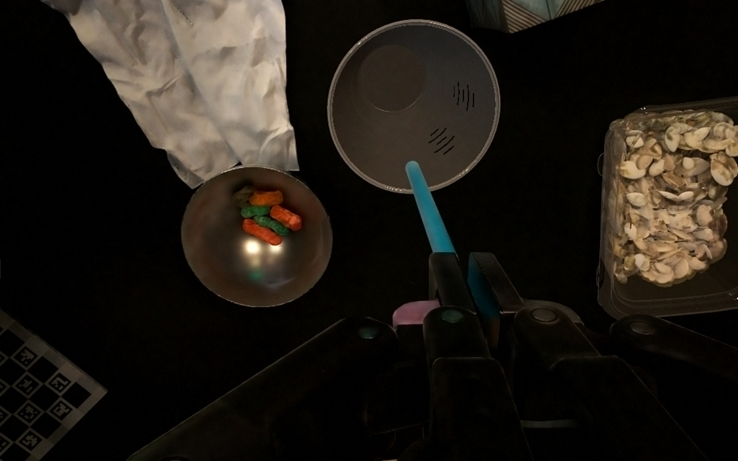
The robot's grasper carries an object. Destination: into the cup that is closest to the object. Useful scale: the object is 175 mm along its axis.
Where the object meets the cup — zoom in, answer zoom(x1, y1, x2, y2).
zoom(180, 0, 590, 410)
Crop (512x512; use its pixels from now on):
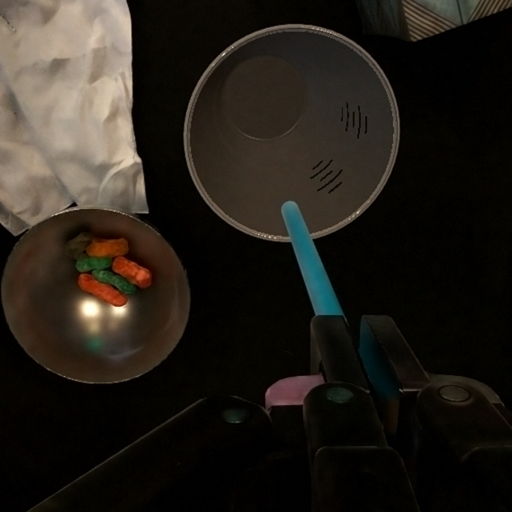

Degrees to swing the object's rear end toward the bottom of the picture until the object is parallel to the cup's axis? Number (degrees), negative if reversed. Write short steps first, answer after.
Leading end at (289, 208)
50 mm back along its center line: (303, 245)
If it were straight, that would be at (304, 243)
The difference has a component of 2.3 px toward the bottom of the picture
At about 2.78 px/mm, that's 2.3 / 2.78 = 0.8 mm
Its rear end leans asin(0.8 / 50) = 1° that way, so its leading end points toward the top of the picture
So: -1

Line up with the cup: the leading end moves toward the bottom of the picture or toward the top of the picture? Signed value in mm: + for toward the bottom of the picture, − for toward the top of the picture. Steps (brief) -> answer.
Leading end at (289, 208), cup at (292, 138)
Gap along the axis ≈ 40.5 mm
Pushed straight in, it lands at (280, 187)
Its miss has a component of 48.7 px toward the bottom of the picture
Scale that way ≈ 2.19 px/mm
Offset = 48.7 / 2.19 = 22.2 mm
So: -22.2

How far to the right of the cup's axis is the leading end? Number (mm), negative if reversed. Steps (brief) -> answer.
Leading end at (289, 208), cup at (292, 138)
Gap along the axis ≈ 40.5 mm
Pushed straight in, it lands at (280, 187)
Its miss has a component of 10.5 px left
Scale that way ≈ 2.18 px/mm
Offset = 10.5 / 2.18 = 4.8 mm
So: -4.8
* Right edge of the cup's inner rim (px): (395, 138)
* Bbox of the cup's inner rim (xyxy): [189, 30, 395, 237]
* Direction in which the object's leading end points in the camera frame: [-0.03, -0.36, 0.93]
